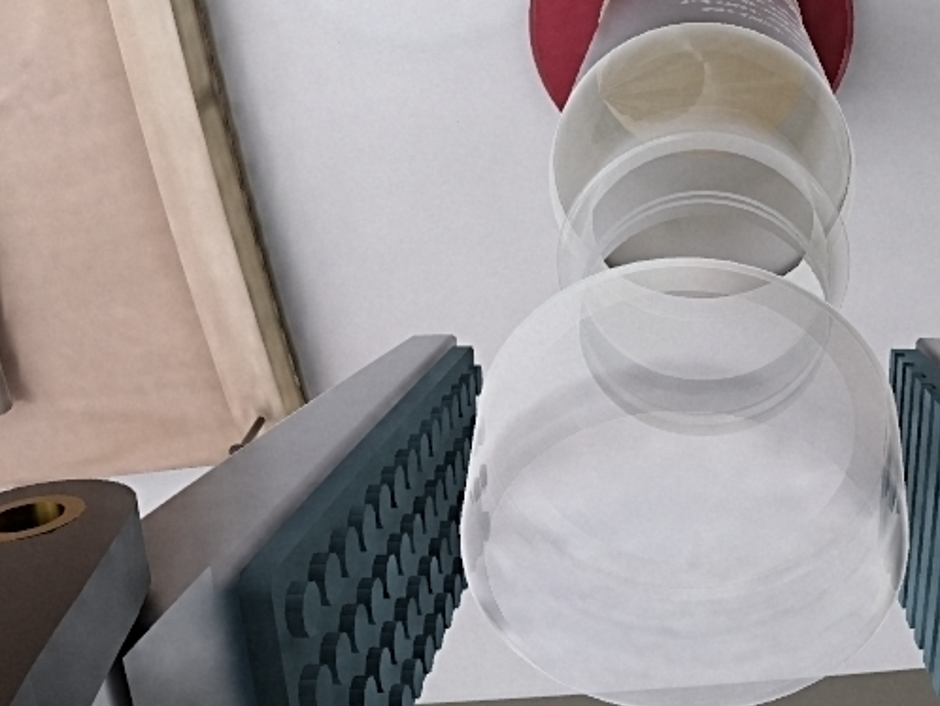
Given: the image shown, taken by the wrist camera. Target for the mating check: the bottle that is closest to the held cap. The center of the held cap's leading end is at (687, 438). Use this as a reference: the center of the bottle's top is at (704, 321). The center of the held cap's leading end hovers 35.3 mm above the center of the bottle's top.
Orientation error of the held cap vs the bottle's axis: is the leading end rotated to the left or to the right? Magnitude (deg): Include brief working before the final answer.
Leading end at (687, 438)
20 mm back along its center line: (683, 573)
If it were straight, that would be at (685, 564)
The difference has a component of 1.8 px to the left
At about 11.5 px/mm, that's 1.8 / 11.5 = 0.2 mm
Its rear end leans asin(0.2 / 20) = 1° that way, so its leading end points to the right
Answer: 1° right

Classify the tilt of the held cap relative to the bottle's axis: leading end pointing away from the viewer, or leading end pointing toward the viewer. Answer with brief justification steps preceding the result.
Leading end at (687, 438)
20 mm back along its center line: (683, 573)
If it were straight, that would be at (685, 564)
The difference has a component of 9.8 px away from the viewer
At about 8.86 px/mm, that's 9.8 / 8.86 = 1.1 mm
Its rear end leans asin(1.1 / 20) = 3° that way, so its leading end points toward the viewer
Answer: toward

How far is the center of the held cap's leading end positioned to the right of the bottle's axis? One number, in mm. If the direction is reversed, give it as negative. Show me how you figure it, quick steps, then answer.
Leading end at (687, 438), bottle at (704, 321)
Gap along the axis ≈ 35.3 mm
Pushed straight on, it lands at (689, 289)
Its miss has a component of 15.0 px to the left
Scale that way ≈ 7.76 px/mm
Offset = 15.0 / 7.76 = 1.9 mm
Answer: -1.9

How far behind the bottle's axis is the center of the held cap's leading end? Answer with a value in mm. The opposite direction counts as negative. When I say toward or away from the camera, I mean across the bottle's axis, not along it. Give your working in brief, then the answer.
Leading end at (687, 438), bottle at (704, 321)
Gap along the axis ≈ 35.3 mm
Pushed straight on, it lands at (689, 289)
Its miss has a component of 31.5 px toward the viewer
Scale that way ≈ 6.91 px/mm
Offset = 31.5 / 6.91 = 4.6 mm
Answer: -4.6
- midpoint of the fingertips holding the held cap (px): (685, 448)
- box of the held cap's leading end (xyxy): [479, 250, 896, 589]
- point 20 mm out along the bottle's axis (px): (705, 399)
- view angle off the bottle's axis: 27°
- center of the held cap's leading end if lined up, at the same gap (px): (706, 475)
